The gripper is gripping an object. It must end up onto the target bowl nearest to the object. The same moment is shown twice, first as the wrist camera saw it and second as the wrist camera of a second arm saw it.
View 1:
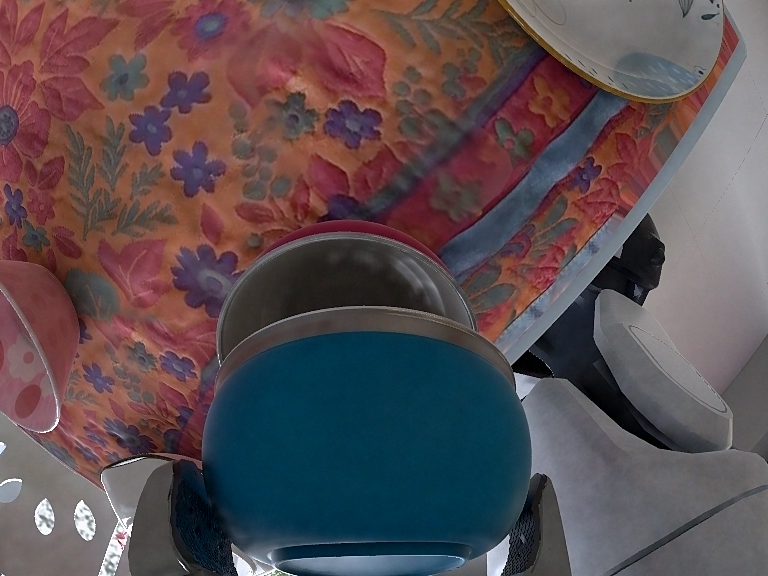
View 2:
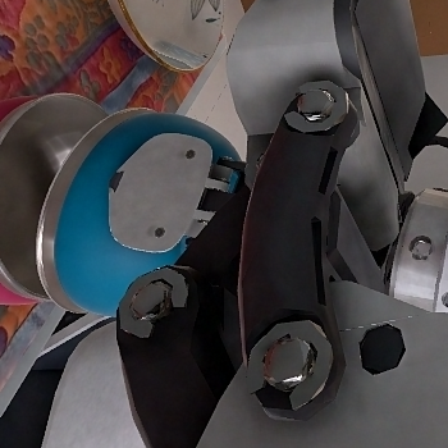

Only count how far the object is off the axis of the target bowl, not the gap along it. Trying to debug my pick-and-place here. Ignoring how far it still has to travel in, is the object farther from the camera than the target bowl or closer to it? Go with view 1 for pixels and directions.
Farther
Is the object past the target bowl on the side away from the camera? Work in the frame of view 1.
Yes
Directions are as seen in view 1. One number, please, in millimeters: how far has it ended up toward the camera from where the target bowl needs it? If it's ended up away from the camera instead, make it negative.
-9 mm
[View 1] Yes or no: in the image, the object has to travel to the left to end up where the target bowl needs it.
Yes
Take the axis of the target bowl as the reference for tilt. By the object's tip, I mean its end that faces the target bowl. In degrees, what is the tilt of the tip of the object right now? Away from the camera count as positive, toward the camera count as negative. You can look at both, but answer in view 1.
-14°
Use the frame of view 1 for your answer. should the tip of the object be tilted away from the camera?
yes
